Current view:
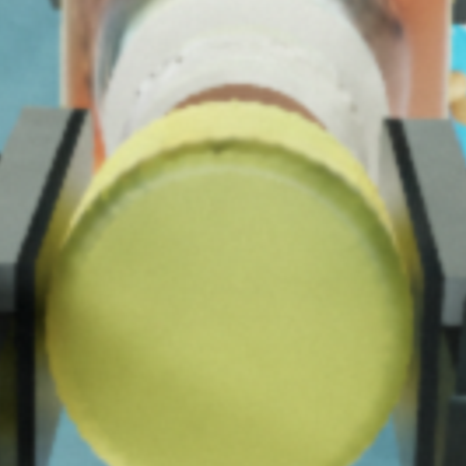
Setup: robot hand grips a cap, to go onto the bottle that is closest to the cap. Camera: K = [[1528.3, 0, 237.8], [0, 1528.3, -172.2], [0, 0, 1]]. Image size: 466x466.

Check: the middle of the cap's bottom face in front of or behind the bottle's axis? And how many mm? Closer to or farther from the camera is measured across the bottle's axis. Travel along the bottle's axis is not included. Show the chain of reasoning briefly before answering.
Leading end at (232, 260), bottle at (240, 184)
Gap along the axis ≈ 13.7 mm
Pushed straight on, it lands at (238, 208)
Its miss has a component of 23.4 px away from the viewer
Scale that way ≈ 9.25 px/mm
Offset = 23.4 / 9.25 = 2.5 mm
Answer: behind, 2.5 mm

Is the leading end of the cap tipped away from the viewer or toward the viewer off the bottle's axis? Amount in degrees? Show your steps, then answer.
If it were straight, the cap would be seen about 23° from end-on
It's seen about 15° from end-on
Its tail end leans 23 - 15 = 8° toward the viewer, so its leading end points away from the viewer
Answer: away, 8°
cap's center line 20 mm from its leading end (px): (228, 327)
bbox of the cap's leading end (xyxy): [70, 98, 394, 423]
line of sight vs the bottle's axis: 20°
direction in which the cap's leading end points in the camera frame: [0.01, 0.01, 1.00]
